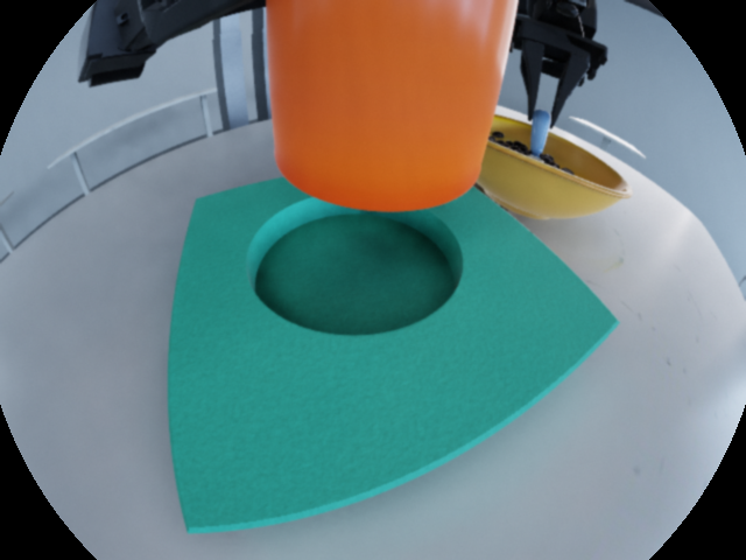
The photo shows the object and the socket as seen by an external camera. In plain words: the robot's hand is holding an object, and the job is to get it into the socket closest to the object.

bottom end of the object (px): (379, 140)
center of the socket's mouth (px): (354, 241)
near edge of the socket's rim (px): (347, 335)
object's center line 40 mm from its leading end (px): (389, 24)
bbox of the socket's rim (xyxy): [246, 191, 462, 334]
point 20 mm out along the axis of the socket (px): (355, 185)
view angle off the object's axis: 59°
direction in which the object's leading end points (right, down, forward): [-0.05, 0.49, 0.87]
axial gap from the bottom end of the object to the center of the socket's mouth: 26.9 mm
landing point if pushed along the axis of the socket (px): (375, 207)

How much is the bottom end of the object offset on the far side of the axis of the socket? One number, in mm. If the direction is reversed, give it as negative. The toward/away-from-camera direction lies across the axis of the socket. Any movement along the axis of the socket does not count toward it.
22.5

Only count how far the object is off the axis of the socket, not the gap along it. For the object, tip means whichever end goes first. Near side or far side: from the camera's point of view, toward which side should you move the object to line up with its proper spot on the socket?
Near side

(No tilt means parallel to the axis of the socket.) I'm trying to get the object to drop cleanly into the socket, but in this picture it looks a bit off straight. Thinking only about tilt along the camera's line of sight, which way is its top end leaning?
Toward the camera

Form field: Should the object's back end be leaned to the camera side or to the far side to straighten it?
The back end should be leaned 15° to the far side.
